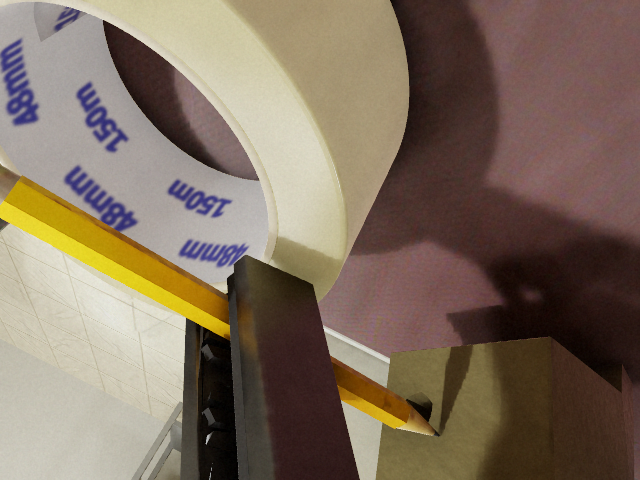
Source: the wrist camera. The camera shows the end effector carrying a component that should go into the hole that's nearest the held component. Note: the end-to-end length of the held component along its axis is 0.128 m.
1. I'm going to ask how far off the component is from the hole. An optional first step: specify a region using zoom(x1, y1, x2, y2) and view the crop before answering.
zoom(330, 320, 490, 480)
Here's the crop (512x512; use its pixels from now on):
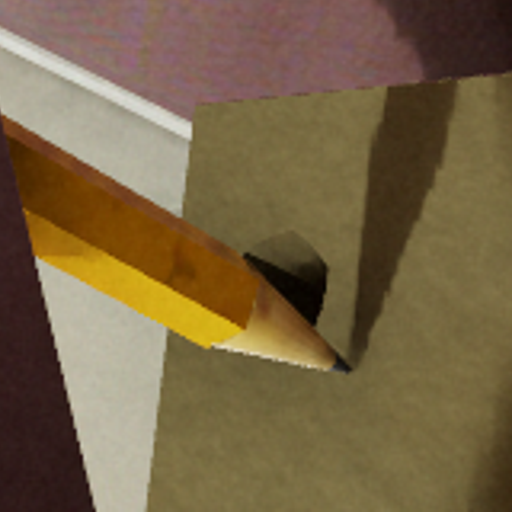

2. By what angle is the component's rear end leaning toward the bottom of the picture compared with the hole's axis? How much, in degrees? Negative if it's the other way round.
-4

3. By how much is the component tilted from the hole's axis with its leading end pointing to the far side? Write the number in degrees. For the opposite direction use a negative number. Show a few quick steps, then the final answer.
If it were straight, the component would be seen about 35° from end-on
It's seen about 40° from end-on
Its rear end leans 40 - 35 = 5° to the far side, so its leading end points to the near side
So: -5

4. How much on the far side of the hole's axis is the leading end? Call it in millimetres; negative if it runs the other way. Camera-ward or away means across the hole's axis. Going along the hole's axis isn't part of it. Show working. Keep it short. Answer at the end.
Leading end at [348, 369], hole at [278, 289]
Gap along the axis ≈ 0.3 mm
Pushed straight in, it lands at [350, 370]
Its miss has a component of 95.1 px to the near side
Scale that way ≈ 9.58 px/mm
Offset = 95.1 / 9.58 = 9.9 mm
So: -9.9

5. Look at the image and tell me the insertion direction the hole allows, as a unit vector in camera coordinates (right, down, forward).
[0.69, 0.46, 0.56]

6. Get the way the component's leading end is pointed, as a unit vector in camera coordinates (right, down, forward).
[0.71, 0.52, 0.48]

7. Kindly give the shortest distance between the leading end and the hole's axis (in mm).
10.6
